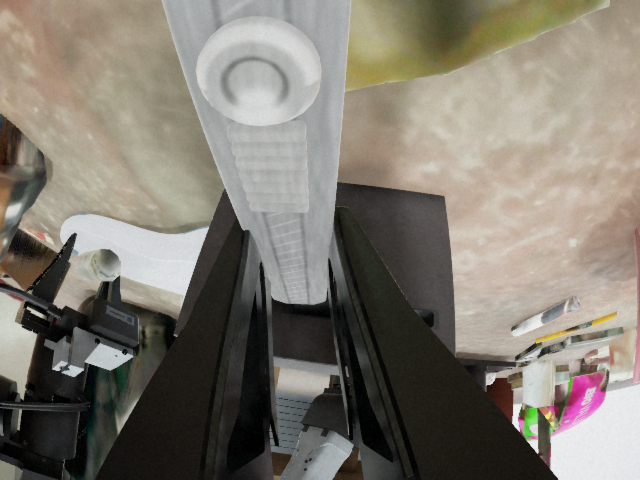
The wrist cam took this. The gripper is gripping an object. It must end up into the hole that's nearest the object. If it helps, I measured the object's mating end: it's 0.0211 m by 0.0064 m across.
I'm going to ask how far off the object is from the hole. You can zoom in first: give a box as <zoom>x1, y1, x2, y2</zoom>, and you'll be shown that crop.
<zoom>200, 180, 370, 350</zoom>
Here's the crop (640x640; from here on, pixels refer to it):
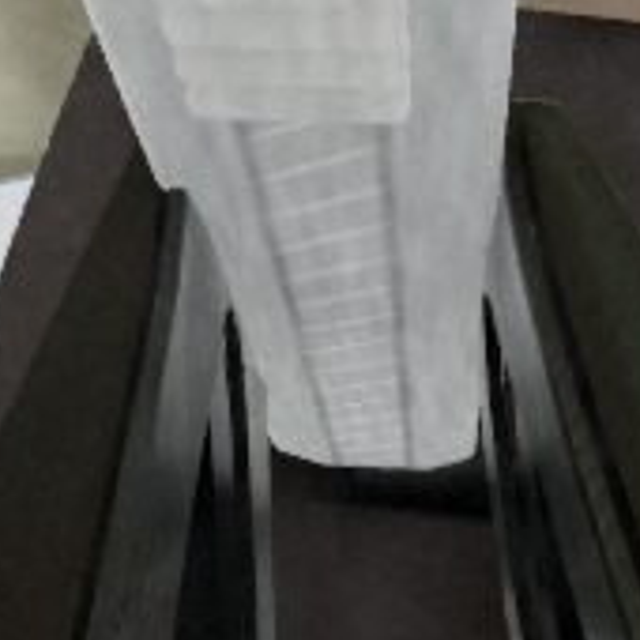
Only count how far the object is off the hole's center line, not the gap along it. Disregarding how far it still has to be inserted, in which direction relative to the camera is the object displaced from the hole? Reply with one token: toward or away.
away
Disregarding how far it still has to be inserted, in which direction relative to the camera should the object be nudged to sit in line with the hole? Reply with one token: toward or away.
toward
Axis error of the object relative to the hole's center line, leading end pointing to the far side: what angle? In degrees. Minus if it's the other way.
4
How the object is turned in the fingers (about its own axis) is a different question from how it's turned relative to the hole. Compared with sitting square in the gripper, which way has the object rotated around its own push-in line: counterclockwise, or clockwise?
It has rotated clockwise, by 8 degrees.
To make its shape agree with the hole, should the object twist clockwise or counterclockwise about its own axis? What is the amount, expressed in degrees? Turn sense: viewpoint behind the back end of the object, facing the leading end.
clockwise, 6°
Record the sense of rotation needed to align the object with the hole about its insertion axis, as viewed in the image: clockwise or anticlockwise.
clockwise
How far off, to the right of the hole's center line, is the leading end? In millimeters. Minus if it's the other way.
-6
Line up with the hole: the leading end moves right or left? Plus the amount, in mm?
right, 6 mm
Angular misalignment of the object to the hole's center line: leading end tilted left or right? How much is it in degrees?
0°
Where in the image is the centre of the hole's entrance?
(433, 479)
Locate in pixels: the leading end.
(376, 442)
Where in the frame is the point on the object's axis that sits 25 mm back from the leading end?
(363, 359)
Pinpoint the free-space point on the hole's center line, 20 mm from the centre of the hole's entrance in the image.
(429, 410)
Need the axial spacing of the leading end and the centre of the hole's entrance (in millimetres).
3 mm
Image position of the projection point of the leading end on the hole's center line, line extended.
(432, 472)
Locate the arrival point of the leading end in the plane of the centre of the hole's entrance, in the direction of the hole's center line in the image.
(378, 450)
